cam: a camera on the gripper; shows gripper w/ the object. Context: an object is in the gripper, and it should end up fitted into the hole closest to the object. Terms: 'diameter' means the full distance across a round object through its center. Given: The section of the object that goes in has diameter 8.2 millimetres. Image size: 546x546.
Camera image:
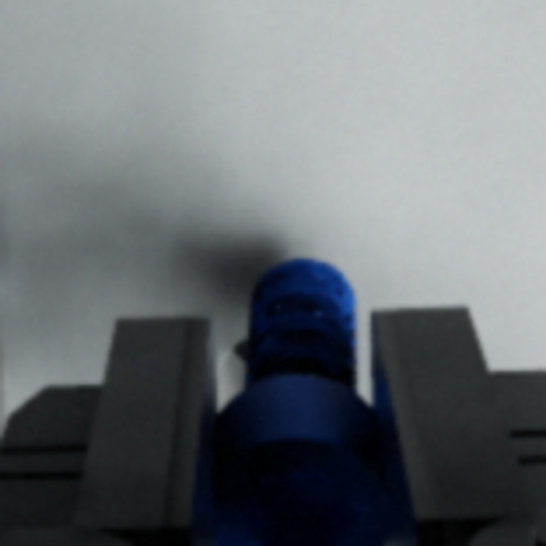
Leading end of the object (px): (302, 302)
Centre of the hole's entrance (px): (272, 386)
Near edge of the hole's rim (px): (274, 334)
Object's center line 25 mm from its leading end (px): (298, 489)
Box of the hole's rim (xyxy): [217, 334, 327, 437]
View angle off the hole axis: 23°
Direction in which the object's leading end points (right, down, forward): [0.06, -0.40, 0.91]
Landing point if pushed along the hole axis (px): (303, 286)

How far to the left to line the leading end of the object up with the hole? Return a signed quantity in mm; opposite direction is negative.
+2

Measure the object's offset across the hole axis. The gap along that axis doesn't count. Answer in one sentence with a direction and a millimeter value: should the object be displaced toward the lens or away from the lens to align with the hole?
It should be displaced 9 mm away from the lens.

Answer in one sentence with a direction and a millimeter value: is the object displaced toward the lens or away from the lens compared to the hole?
It is displaced 9 mm toward the lens.

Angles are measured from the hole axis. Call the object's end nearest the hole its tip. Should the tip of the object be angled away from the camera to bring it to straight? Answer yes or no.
yes

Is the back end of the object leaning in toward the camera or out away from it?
away
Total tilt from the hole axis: 10°
